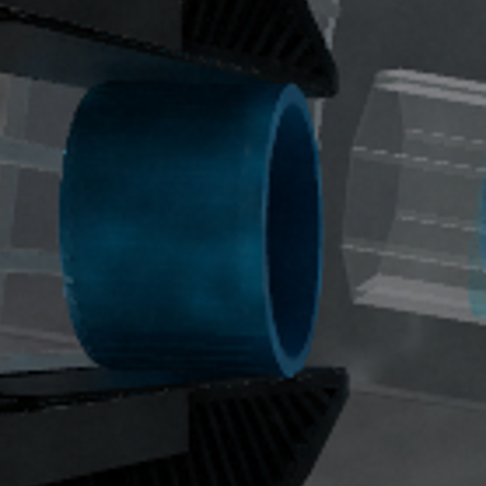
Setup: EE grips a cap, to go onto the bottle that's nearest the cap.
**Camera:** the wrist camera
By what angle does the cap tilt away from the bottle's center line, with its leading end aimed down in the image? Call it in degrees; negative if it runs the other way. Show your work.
Leading end at [296, 232]
20 mm back along its center line: [104, 227]
If it were straight, that would be at [111, 202]
The difference has a component of 25.8 px down in the image
At about 9.34 px/mm, that's 25.8 / 9.34 = 2.8 mm
Its tail end leans asin(2.8 / 20) = 8° that way, so its leading end points up in the image
=> -8
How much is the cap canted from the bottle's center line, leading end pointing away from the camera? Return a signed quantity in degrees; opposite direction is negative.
5
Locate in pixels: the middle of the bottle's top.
[376, 184]
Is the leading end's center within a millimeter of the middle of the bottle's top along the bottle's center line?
no
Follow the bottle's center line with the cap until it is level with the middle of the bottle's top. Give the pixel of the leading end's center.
[368, 244]
